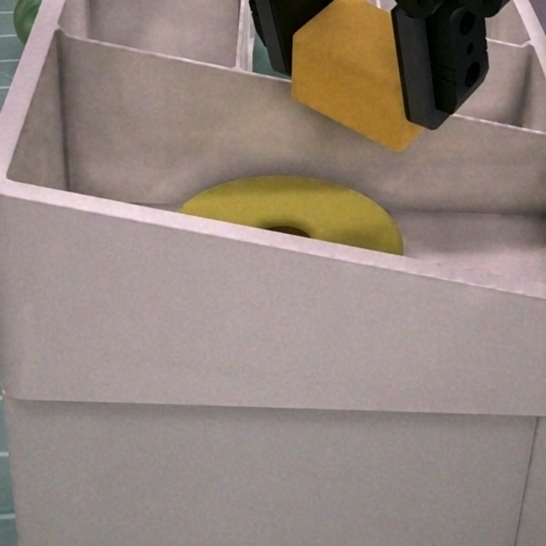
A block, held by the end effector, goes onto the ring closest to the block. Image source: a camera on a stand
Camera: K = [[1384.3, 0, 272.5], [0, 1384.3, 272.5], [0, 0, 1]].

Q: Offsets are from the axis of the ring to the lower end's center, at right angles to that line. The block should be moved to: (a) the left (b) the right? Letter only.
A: a
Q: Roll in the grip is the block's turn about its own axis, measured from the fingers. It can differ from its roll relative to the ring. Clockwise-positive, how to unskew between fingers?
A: +2°
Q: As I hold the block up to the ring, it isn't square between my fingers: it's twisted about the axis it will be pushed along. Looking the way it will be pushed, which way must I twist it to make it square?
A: Clockwise
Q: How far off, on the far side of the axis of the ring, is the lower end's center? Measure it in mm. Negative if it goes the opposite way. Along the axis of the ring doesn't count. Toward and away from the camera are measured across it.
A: 15.4
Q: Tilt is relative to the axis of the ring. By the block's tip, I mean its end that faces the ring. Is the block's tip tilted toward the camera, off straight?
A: No.
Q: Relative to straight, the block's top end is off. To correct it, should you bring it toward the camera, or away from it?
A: away
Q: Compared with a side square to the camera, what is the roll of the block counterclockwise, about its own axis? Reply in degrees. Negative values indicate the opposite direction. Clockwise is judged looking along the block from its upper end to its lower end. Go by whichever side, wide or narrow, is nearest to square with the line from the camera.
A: -32
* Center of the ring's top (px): (284, 233)
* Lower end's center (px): (368, 103)
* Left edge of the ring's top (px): (167, 226)
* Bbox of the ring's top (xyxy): [167, 173, 401, 302]
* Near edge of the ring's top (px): (277, 302)
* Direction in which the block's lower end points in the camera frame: [-0.01, 0.66, 0.75]
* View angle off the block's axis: 48°
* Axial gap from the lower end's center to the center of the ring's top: 32.9 mm
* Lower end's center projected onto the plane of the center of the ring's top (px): (360, 207)
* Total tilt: 14°
